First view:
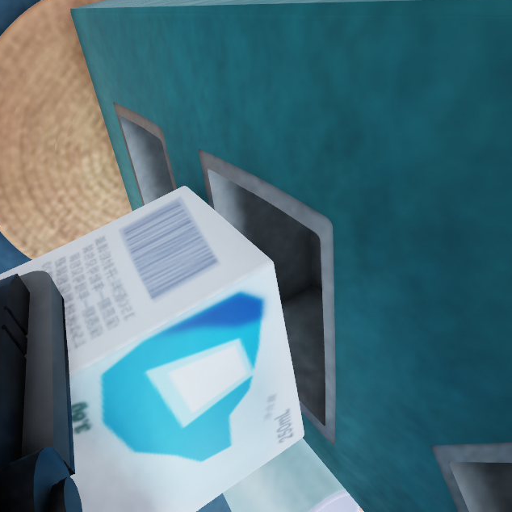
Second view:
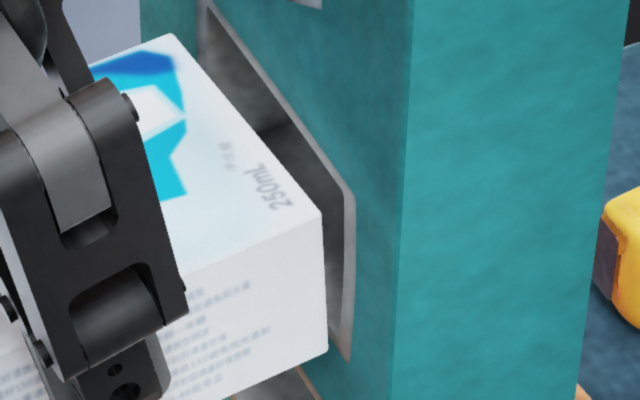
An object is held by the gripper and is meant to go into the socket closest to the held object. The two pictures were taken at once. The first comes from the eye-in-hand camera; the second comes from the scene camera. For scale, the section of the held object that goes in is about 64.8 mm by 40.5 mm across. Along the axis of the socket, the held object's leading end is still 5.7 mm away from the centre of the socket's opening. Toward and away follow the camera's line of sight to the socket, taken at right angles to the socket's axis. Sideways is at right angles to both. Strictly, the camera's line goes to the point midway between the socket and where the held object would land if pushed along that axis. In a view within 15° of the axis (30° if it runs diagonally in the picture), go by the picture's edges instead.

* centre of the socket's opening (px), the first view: x=266, y=298
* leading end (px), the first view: x=246, y=310
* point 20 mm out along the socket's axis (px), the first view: x=202, y=336
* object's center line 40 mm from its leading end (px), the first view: x=108, y=390
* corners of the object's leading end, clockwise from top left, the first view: x=185, y=182, x=278, y=262, x=307, y=437, x=229, y=335
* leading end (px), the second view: x=250, y=187
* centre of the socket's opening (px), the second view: x=272, y=169
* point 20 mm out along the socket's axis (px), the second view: x=182, y=197
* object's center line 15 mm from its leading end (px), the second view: x=185, y=215
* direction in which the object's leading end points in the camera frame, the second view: [0.87, -0.37, 0.33]
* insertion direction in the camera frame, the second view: [0.90, -0.29, 0.33]
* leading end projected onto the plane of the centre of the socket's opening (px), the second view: x=275, y=179
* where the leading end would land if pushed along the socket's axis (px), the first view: x=263, y=300
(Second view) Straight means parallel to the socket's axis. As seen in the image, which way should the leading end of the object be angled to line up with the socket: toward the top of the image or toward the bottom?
bottom
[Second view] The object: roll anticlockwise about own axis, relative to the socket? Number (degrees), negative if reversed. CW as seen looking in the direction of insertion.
0
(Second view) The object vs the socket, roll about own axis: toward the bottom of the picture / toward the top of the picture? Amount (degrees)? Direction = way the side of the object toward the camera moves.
0°
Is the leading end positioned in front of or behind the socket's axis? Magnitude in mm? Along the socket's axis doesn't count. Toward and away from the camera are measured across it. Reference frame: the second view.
0 mm
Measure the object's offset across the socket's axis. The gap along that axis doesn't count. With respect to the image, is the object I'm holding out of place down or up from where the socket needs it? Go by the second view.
down
